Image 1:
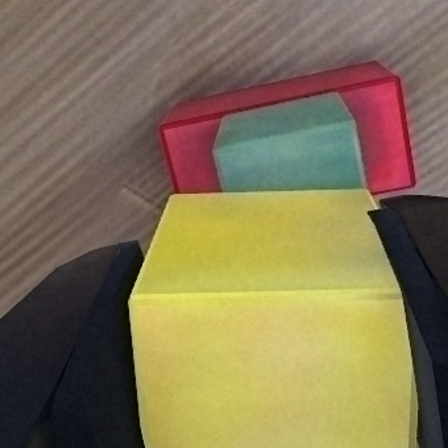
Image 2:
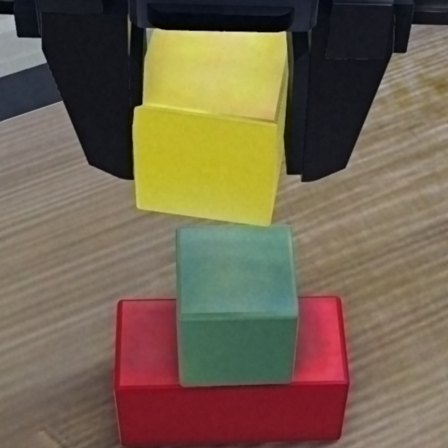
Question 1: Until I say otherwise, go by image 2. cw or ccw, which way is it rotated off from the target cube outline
cw
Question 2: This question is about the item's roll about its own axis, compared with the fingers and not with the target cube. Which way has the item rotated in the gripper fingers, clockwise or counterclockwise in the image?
Clockwise
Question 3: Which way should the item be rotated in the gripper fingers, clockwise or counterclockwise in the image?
Counterclockwise
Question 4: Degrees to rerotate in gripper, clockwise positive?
-10°
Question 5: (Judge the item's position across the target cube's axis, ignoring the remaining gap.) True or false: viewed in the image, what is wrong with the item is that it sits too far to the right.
False
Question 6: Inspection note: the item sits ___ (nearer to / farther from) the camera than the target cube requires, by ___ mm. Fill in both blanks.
Farther from, 1 mm
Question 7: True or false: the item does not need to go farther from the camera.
True
